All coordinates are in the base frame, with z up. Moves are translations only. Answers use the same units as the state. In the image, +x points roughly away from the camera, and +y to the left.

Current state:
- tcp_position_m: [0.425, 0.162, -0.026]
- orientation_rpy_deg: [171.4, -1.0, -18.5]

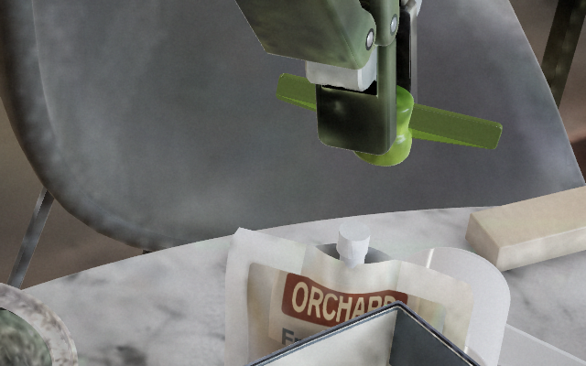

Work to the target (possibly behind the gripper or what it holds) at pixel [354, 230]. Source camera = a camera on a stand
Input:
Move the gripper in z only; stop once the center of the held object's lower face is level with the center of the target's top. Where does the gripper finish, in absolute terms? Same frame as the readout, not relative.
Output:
[0.425, 0.162, -0.060]
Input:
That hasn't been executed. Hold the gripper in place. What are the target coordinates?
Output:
[0.425, 0.162, -0.026]
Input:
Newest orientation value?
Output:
[171.4, -1.0, -18.5]
